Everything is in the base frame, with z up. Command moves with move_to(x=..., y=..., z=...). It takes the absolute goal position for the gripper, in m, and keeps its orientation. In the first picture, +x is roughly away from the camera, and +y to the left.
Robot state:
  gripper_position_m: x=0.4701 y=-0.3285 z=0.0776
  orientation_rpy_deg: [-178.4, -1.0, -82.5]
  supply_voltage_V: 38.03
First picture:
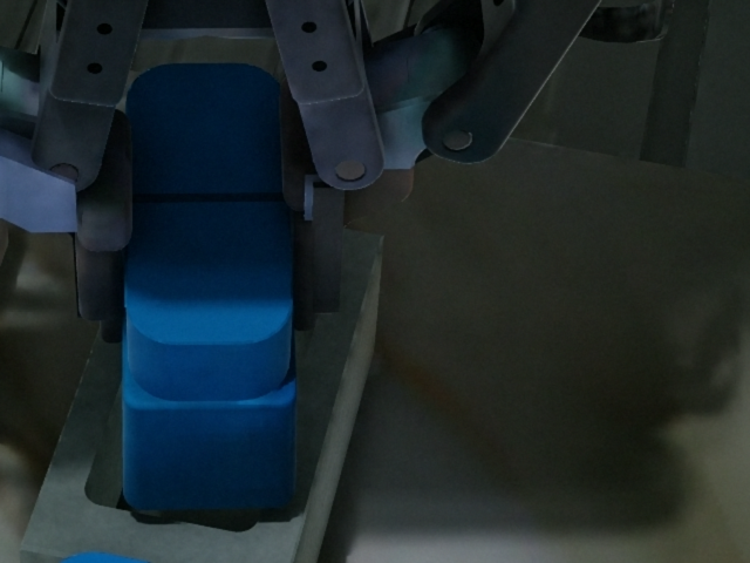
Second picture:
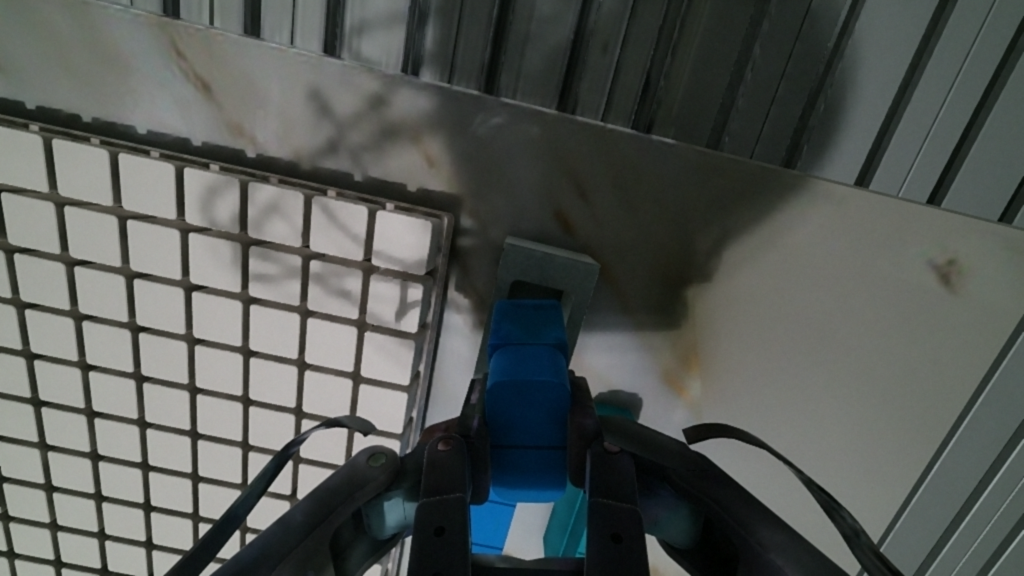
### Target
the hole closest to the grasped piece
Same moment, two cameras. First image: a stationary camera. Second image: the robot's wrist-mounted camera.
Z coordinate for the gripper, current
0.0776

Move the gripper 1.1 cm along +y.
move_to(x=0.4701, y=-0.3175, z=0.0776)

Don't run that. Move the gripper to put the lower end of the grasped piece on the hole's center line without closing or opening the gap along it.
move_to(x=0.4727, y=-0.3284, z=0.0776)
